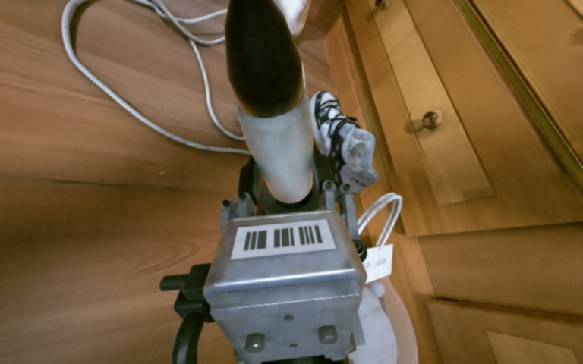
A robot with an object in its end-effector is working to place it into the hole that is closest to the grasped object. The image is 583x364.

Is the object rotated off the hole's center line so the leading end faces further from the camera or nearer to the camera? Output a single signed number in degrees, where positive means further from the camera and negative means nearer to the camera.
1
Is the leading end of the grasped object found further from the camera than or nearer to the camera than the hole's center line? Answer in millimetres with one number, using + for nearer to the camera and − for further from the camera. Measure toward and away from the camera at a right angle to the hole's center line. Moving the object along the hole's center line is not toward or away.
6
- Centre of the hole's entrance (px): [292, 190]
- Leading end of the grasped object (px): [290, 183]
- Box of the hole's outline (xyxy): [272, 173, 312, 209]
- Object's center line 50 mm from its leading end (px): [285, 161]
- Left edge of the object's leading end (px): [269, 188]
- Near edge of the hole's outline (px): [296, 208]
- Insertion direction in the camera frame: [0.10, 0.48, 0.87]
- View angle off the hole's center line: 27 degrees
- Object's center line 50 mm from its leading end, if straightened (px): [285, 160]
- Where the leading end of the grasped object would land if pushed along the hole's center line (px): [292, 193]
